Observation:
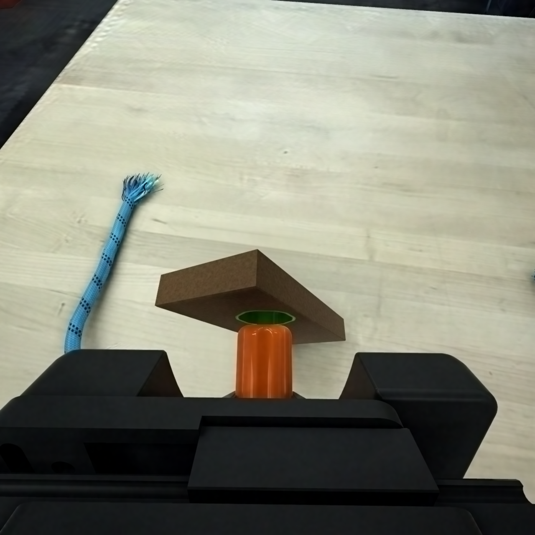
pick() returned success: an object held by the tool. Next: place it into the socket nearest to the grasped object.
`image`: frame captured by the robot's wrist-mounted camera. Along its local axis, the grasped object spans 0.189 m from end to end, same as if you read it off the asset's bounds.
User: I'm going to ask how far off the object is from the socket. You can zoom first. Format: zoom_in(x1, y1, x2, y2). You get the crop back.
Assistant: zoom_in(200, 260, 360, 420)
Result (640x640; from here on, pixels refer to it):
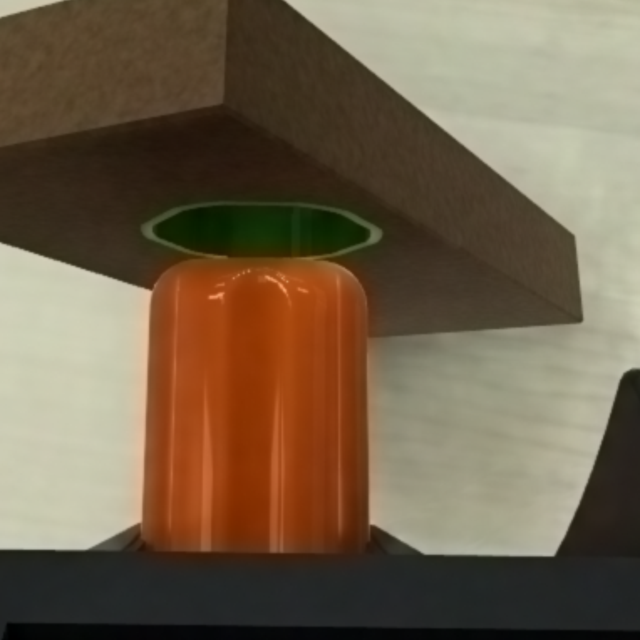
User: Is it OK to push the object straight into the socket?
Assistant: No. Swing the object's back end 11° toward the camera, pivoting on its leading end. Shift the object 20 mm away from the camera. Then guide it straight in.
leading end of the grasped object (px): [259, 260]
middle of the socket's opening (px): [261, 233]
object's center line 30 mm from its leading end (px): [255, 495]
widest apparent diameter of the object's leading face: 182 px
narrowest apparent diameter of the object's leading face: 7 px
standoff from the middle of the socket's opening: 9 mm
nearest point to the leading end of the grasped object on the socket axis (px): [260, 290]
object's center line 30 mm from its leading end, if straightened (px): [253, 498]
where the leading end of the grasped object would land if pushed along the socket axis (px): [260, 197]
